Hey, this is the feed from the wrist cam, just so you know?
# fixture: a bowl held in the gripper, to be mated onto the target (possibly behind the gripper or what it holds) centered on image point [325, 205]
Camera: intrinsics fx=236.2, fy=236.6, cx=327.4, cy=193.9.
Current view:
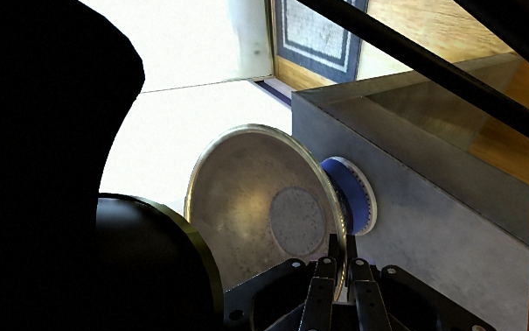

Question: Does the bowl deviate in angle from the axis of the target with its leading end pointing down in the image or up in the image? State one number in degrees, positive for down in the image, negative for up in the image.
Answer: 7

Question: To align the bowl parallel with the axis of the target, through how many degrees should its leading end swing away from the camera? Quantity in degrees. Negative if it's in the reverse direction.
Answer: -31

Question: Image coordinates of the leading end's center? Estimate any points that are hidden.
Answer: x=295, y=220

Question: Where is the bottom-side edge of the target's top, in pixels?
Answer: x=344, y=241

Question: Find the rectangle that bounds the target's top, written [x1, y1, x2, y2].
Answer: [302, 167, 353, 241]

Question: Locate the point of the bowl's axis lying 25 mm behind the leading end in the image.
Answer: x=281, y=223

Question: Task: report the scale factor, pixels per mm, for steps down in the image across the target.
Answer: 0.8

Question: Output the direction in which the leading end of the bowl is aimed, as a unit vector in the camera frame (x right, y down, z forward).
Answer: [0.49, -0.08, 0.87]

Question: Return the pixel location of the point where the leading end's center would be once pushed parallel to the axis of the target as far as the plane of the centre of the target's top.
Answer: x=318, y=208

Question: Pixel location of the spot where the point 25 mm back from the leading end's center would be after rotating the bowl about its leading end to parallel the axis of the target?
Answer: x=277, y=229
